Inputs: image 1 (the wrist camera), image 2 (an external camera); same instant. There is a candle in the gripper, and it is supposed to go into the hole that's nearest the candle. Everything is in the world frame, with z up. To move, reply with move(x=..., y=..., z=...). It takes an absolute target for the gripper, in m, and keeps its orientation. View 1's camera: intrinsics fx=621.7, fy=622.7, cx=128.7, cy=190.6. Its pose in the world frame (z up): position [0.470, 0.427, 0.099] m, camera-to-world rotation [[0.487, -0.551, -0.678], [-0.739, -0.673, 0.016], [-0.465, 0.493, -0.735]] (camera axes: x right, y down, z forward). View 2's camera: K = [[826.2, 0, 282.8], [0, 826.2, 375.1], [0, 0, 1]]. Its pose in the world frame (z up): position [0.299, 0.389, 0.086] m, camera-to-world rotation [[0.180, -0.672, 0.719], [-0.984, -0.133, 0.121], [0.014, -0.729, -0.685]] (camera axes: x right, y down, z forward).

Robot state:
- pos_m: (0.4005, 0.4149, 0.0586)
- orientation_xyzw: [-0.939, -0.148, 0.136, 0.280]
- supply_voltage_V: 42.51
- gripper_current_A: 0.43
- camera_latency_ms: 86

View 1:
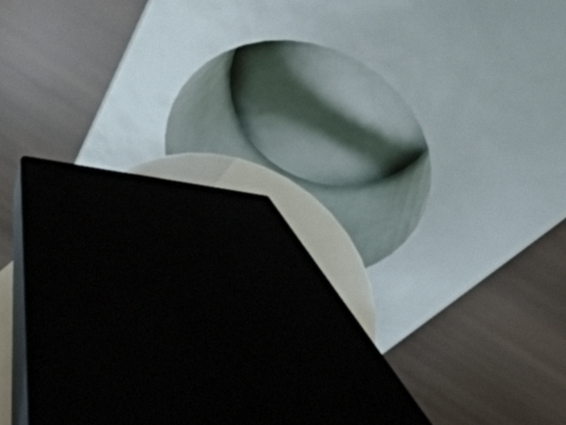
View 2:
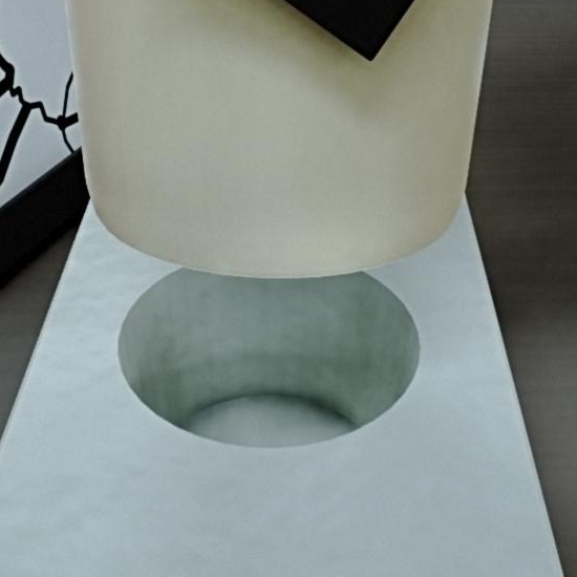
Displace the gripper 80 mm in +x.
move(x=0.4805, y=0.4149, z=0.0586)
